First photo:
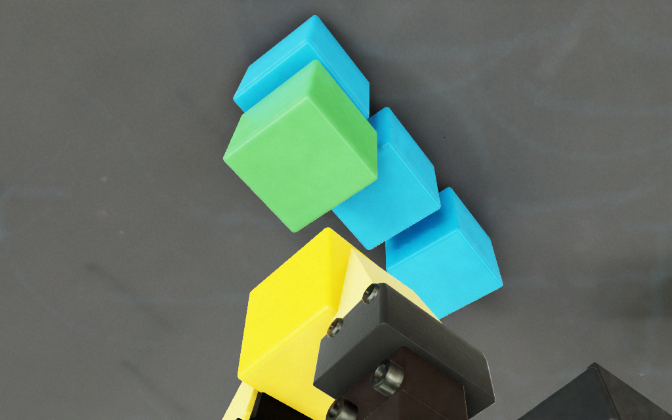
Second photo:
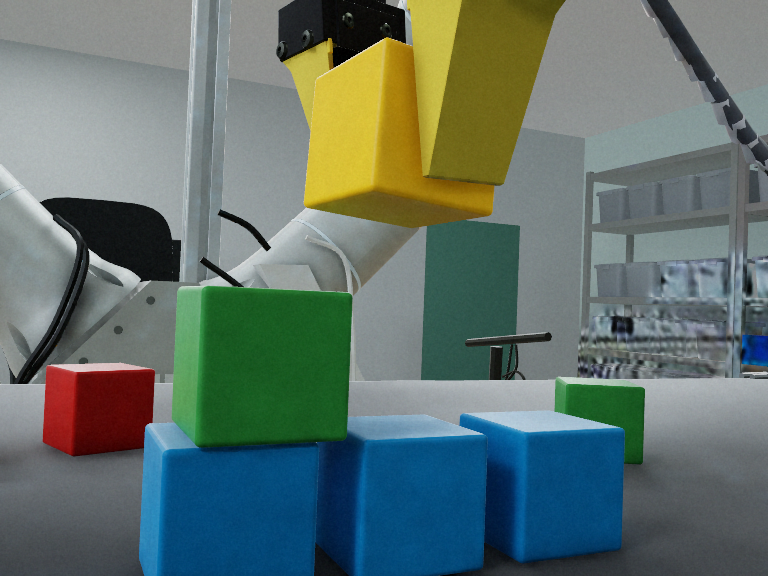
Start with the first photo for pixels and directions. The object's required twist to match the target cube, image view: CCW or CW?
CW
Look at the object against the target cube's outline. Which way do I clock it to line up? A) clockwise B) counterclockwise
A
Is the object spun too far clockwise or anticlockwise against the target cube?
anticlockwise
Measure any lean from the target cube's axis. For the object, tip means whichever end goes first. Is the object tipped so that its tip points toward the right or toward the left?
Its tip points toward the left.
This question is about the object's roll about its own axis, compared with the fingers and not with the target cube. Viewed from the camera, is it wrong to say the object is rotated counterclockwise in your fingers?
Yes
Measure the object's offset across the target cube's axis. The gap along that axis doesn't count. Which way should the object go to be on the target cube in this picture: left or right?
right
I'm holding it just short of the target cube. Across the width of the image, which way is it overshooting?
To the left.
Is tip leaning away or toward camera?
toward
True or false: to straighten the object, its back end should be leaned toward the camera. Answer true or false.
true
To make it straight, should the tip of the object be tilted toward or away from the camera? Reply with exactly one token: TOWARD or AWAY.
AWAY
